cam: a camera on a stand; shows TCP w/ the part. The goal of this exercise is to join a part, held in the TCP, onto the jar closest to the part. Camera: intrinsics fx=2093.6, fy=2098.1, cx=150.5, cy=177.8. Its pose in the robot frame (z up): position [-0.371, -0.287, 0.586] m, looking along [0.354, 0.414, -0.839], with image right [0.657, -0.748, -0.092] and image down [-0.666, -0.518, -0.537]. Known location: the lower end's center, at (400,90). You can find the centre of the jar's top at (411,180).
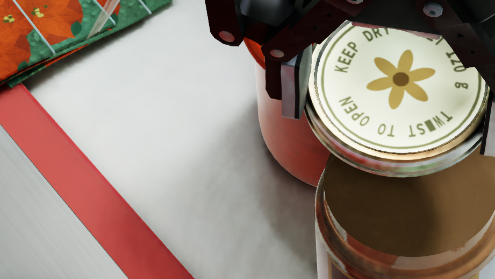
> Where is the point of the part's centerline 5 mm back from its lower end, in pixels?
(400,83)
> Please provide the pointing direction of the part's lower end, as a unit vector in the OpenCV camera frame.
[0.07, 0.47, 0.88]
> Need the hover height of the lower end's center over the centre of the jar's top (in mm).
31.0 mm
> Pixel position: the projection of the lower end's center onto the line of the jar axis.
(412,135)
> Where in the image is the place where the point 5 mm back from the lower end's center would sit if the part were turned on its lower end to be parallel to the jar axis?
(400,82)
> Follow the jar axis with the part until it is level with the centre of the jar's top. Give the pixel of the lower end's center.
(399,136)
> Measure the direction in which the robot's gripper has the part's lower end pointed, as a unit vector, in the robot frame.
[0.05, 0.07, -1.00]
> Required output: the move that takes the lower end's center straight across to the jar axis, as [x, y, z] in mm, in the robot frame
[-13.1, -15.9, 0.0]
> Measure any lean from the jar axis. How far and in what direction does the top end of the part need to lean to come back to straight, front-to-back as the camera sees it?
4° away from the camera
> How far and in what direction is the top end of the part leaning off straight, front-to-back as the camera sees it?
4° toward the camera
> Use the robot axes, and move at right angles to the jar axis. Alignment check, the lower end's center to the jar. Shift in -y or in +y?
-y
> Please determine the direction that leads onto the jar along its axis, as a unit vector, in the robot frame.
[0.00, 0.00, -1.00]
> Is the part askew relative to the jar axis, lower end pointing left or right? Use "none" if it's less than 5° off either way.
none
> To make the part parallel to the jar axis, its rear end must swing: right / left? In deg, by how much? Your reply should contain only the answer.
left, 1°
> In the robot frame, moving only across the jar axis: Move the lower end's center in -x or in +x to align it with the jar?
-x
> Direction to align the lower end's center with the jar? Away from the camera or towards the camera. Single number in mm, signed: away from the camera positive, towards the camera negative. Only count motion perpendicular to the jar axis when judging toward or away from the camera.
-20.0
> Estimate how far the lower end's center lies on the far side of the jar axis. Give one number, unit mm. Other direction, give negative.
20.0
